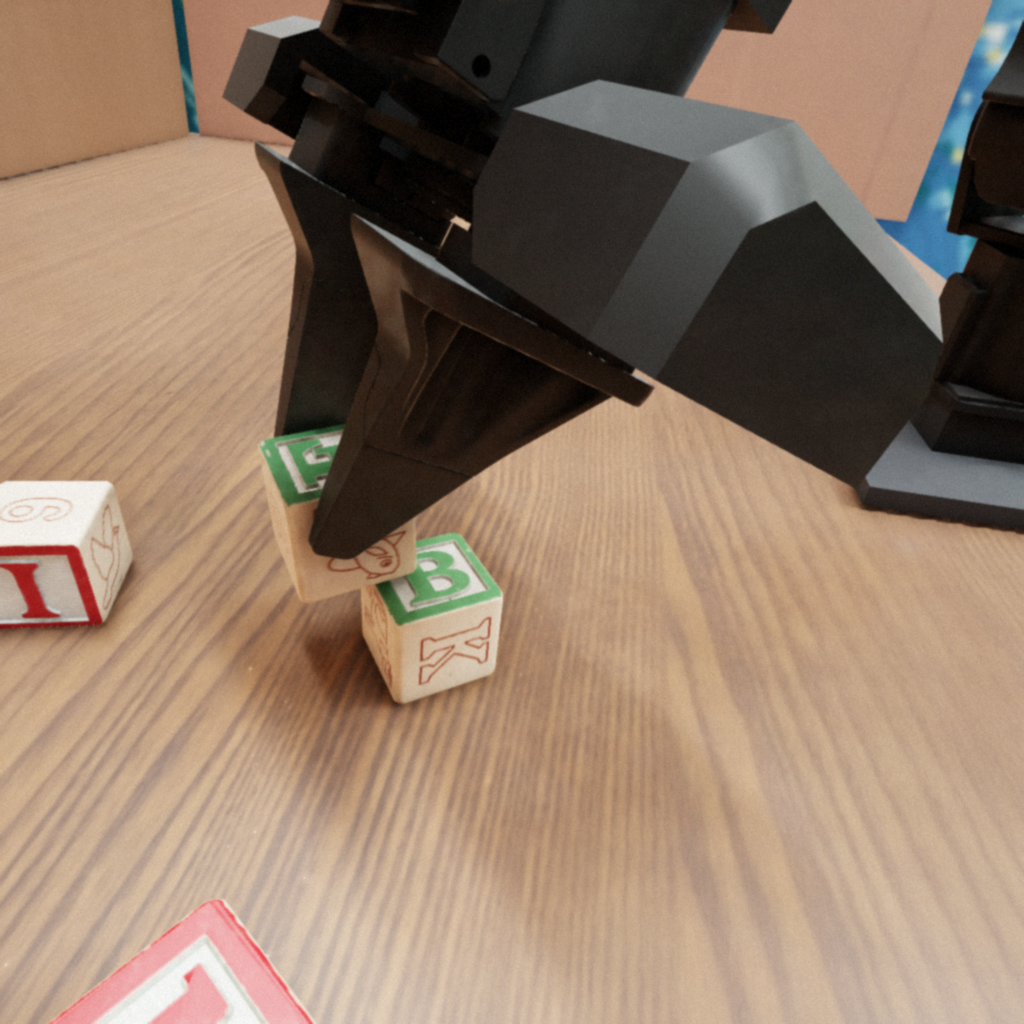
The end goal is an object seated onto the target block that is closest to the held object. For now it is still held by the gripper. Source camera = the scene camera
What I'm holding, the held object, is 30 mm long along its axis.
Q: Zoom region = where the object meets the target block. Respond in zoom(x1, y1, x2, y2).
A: zoom(100, 330, 630, 860)
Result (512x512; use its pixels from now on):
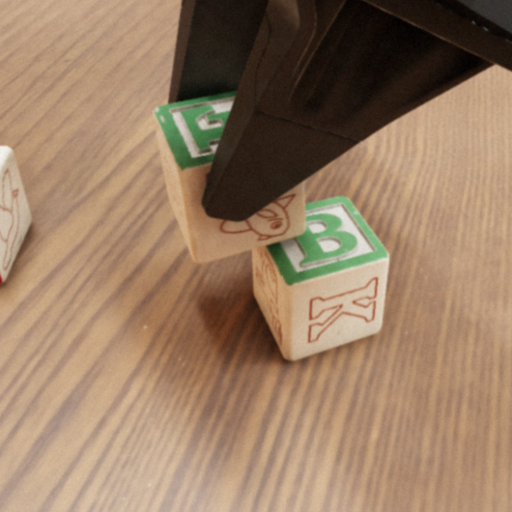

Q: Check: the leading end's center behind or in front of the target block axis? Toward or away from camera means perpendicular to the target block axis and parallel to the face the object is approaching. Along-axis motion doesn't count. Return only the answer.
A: behind

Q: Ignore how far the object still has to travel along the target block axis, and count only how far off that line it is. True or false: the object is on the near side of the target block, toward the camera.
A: False

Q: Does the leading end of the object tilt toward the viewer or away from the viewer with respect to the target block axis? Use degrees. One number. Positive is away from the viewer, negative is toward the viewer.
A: +1

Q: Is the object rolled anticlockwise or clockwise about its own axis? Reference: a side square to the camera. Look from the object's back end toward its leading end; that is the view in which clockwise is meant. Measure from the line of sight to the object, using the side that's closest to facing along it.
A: anticlockwise
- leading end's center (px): (236, 216)
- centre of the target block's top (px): (319, 235)
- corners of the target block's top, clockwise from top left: (248, 215), (346, 192), (393, 256), (286, 286)
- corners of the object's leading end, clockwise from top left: (168, 198), (270, 173), (307, 234), (195, 267)
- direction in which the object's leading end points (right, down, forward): [-0.05, 0.80, 0.60]
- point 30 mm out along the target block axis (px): (322, 143)
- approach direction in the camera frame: [-0.09, 0.81, 0.57]
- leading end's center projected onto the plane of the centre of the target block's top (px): (236, 222)
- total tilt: 3 degrees
